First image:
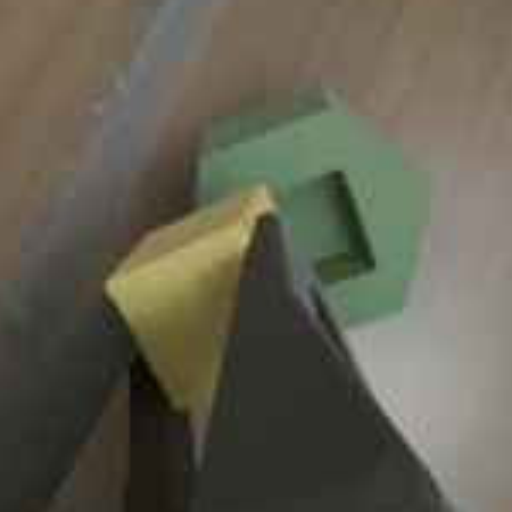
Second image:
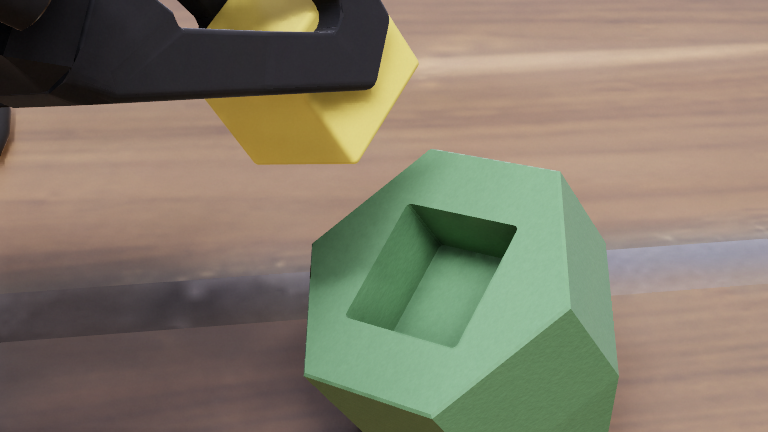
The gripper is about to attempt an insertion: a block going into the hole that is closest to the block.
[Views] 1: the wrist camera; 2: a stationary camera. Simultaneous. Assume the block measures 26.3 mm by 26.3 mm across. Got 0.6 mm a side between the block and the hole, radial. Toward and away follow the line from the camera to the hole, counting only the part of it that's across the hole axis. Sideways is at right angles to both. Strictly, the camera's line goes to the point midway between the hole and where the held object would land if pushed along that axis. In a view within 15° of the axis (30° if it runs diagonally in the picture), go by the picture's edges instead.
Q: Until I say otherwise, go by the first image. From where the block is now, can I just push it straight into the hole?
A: No. Tilt the block's tail end 9° right and 5° away from the camera, pivoting on its leading end. Twist it 6° clockwise, as seen from its tail end. Move the block 15.7 mm right and 8.6 mm away from the camera. Then guide it straight in.
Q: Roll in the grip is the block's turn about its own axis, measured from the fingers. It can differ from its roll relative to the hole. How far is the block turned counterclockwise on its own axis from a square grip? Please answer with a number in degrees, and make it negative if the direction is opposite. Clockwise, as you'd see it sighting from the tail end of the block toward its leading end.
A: 1
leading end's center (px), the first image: (233, 266)
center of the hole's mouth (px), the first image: (305, 239)
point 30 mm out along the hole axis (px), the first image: (314, 297)
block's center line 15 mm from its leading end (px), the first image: (219, 296)
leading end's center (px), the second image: (338, 115)
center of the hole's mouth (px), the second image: (430, 272)
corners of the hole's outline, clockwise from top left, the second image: (407, 202), (519, 226), (455, 348), (344, 316)
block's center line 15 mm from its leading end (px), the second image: (296, 57)
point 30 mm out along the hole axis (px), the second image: (358, 185)
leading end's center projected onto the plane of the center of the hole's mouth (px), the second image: (411, 207)
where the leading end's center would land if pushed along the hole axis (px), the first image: (236, 209)
